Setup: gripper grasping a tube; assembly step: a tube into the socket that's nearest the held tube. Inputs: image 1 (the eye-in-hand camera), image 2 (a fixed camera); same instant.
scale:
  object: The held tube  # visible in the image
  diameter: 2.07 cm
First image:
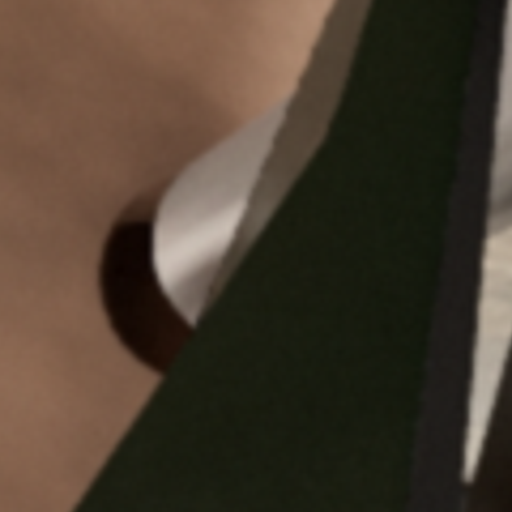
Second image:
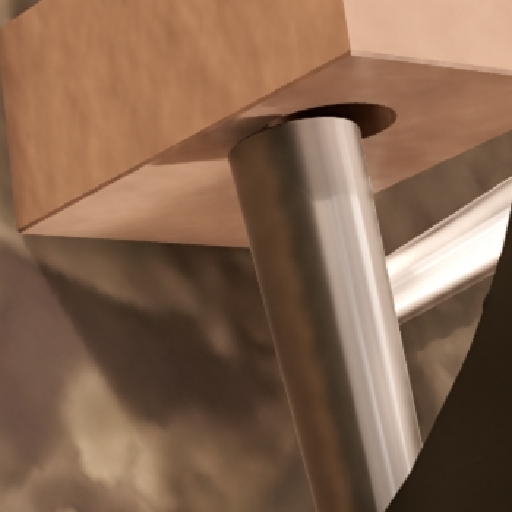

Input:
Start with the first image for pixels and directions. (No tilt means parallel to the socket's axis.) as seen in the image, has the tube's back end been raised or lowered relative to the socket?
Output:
it's been lowered.

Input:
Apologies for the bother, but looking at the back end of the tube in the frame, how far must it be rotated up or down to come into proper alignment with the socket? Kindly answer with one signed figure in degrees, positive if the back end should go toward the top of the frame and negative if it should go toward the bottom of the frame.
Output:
+3.0°

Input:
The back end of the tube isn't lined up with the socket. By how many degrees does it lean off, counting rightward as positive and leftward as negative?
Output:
-3.0°

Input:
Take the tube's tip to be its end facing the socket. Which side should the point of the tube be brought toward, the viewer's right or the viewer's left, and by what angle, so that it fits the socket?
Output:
The viewer's left, 3.0°

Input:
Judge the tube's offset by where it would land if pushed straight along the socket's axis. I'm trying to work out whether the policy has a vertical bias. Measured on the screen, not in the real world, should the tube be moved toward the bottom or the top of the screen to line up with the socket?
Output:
Bottom

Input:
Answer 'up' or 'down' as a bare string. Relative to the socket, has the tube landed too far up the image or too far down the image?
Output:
up

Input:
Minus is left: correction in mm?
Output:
-4.5 mm

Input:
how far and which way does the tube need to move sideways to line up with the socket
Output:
4.5 mm left
